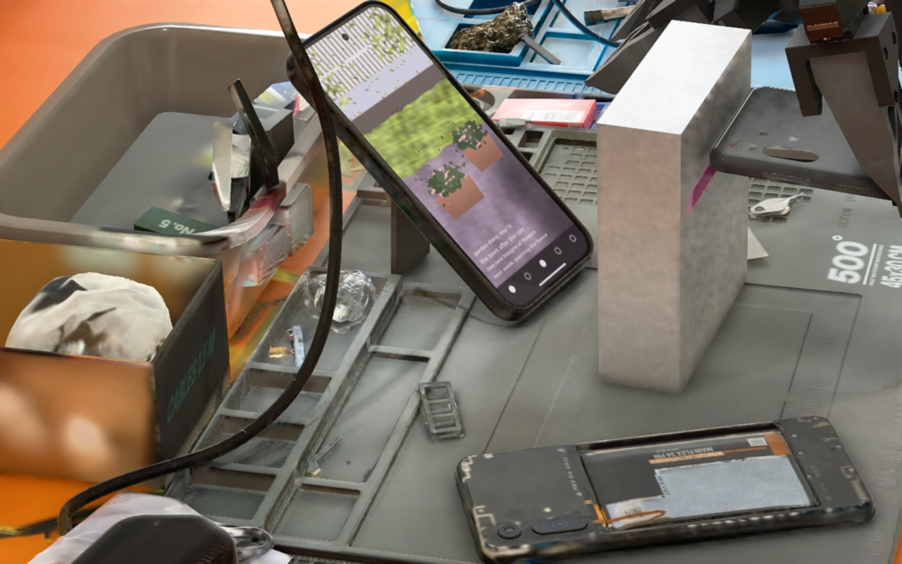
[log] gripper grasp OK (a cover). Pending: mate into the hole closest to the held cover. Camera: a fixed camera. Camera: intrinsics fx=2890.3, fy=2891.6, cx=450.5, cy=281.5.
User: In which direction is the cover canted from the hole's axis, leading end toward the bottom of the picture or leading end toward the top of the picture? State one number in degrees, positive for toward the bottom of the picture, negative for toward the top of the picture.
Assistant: -1

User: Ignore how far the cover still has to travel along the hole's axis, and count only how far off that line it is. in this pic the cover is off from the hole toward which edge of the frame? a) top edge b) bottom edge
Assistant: a

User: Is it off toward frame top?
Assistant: Yes

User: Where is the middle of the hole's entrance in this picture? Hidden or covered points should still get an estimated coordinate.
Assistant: [717, 160]

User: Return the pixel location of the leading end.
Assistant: [728, 124]

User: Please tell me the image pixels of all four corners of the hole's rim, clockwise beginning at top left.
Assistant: [741, 114], [741, 130], [692, 208], [692, 191]

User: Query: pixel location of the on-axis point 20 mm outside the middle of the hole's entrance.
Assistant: [761, 166]

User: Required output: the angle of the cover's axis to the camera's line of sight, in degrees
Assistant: 77°

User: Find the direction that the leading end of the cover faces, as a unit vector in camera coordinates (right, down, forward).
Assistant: [-0.93, -0.17, 0.31]

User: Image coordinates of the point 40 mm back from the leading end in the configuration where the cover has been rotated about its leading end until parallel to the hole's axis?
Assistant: [817, 136]

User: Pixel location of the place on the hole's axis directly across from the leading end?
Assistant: [722, 161]

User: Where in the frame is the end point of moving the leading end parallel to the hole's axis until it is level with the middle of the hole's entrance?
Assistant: [722, 124]
